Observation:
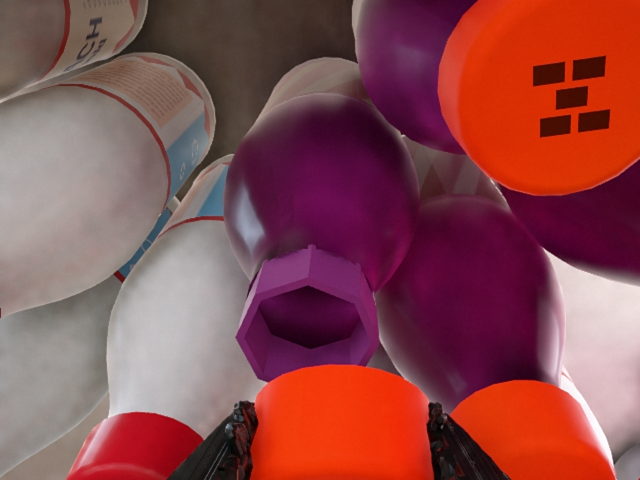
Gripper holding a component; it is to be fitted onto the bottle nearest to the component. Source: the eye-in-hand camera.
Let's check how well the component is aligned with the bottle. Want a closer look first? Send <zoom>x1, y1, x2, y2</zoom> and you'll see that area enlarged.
<zoom>180, 170, 490, 480</zoom>
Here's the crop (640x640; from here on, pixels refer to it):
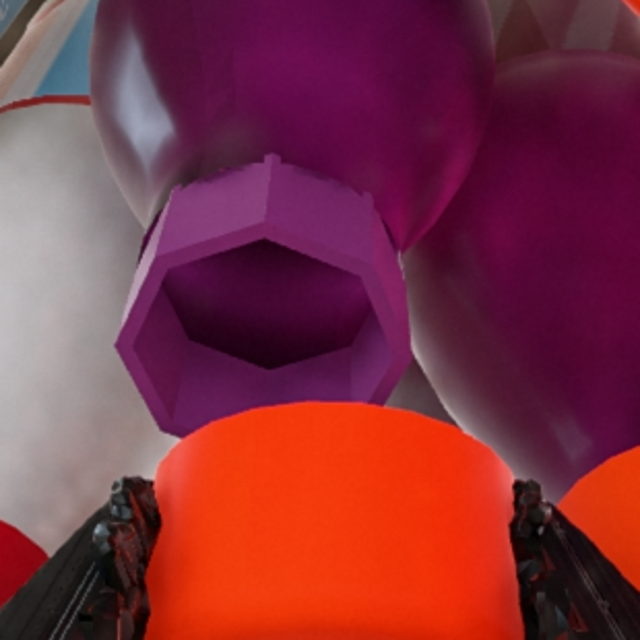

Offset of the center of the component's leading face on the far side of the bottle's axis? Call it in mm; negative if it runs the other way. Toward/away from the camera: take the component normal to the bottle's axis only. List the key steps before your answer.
Leading end at (333, 504), bottle at (262, 351)
Gap along the axis ≈ 6.2 mm
Pushed straight on, it lands at (333, 453)
Its miss has a component of 98.6 px away from the camera
Scale that way ≈ 9.38 px/mm
Offset = 98.6 / 9.38 = 10.5 mm
Final answer: +10.5

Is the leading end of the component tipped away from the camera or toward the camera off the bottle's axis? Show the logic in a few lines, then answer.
If it were straight, the component would be seen about 43° from end-on
It's seen about 62° from end-on
Its back end leans 62 - 43 = 19° away from the camera, so its leading end points toward the camera
Final answer: toward
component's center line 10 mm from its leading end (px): (332, 624)
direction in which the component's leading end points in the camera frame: [0.04, -0.70, 0.71]
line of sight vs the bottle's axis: 36°
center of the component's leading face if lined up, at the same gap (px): (257, 398)
